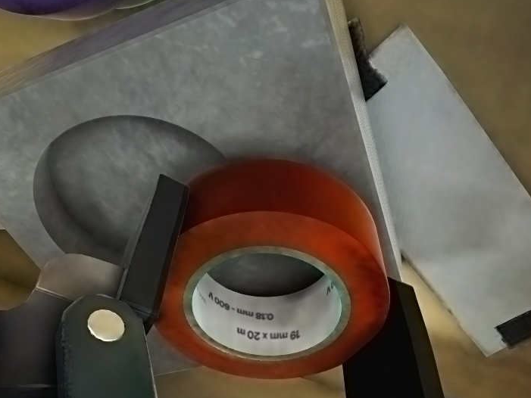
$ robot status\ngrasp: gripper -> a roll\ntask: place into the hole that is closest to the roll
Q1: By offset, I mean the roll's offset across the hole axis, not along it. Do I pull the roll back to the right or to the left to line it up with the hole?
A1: left

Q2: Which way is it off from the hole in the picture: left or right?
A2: Right
